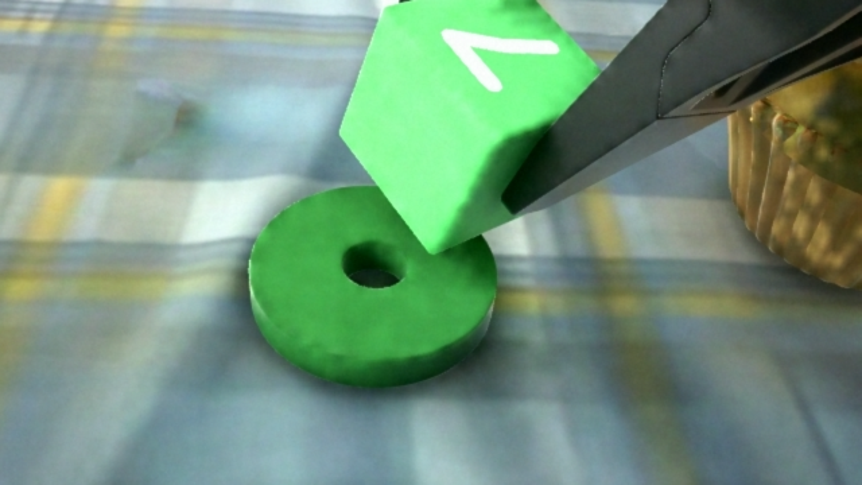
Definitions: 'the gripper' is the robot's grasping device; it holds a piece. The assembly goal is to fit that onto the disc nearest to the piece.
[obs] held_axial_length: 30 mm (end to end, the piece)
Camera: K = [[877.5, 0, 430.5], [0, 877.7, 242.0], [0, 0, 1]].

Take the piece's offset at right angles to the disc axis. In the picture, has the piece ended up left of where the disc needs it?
No
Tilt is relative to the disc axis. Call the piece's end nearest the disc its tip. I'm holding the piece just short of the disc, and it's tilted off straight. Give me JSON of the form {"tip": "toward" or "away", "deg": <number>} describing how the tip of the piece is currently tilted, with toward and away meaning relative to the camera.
{"tip": "away", "deg": 9}
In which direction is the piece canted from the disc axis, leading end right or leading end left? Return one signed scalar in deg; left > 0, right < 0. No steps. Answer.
14
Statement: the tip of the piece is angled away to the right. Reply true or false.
false
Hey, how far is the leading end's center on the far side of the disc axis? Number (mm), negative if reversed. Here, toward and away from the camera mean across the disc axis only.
16.8
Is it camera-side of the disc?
No.
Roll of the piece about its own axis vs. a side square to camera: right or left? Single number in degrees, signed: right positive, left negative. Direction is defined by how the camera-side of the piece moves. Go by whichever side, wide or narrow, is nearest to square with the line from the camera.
-33
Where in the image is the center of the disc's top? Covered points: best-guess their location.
(375, 262)
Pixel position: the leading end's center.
(445, 170)
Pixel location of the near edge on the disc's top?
(361, 359)
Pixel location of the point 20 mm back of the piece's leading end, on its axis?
(484, 94)
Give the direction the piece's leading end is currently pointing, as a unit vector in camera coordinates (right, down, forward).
[-0.32, 0.58, 0.75]
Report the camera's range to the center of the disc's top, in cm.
15.6 cm
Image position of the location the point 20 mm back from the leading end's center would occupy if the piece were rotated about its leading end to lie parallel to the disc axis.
(457, 78)
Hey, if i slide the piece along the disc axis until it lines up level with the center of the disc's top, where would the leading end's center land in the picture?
(440, 207)
